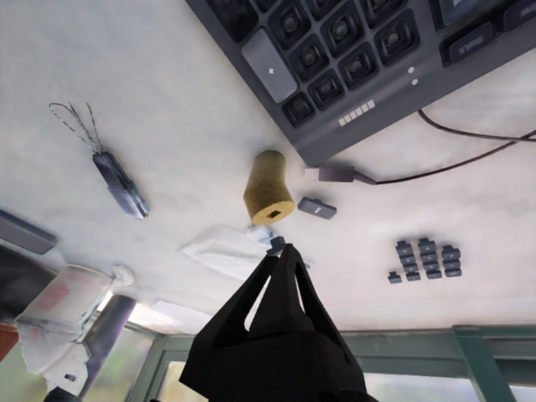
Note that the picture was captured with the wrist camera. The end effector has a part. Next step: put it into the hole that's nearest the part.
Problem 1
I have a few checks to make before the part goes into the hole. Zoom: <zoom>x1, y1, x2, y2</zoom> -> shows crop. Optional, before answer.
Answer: <zoom>240, 180, 340, 280</zoom>
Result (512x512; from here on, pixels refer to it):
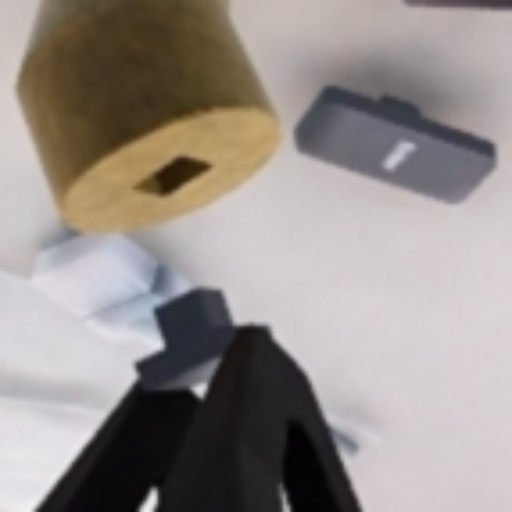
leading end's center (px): (187, 299)
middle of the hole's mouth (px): (173, 176)
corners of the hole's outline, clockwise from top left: (129, 188), (181, 154), (215, 165), (165, 197)
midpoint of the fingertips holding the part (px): (224, 369)
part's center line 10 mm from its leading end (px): (209, 362)
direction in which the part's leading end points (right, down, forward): [-0.31, -0.87, 0.38]
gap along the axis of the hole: 13.3 mm
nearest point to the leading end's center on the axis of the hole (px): (207, 258)
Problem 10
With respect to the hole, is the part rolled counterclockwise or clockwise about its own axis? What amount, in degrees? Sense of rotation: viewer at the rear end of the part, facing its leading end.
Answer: Hard to tell from this view: somewhere between 4° clockwise and 26° counterclockwise. I'd look again from closer, or from another side.
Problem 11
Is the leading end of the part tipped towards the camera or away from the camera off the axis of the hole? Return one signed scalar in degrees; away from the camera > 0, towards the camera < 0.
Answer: -3
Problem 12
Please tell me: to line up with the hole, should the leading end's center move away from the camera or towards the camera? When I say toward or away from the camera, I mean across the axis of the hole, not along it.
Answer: towards
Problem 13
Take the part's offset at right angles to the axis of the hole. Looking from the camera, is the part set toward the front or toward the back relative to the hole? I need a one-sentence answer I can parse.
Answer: It is set toward the back.
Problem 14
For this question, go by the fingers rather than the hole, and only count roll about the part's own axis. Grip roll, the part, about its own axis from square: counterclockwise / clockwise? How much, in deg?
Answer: Hard to tell from this view: probably between 26° clockwise and 4° counterclockwise. A closer look or another angle would help.
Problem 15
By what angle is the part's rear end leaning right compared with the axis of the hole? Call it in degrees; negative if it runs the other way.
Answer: -3
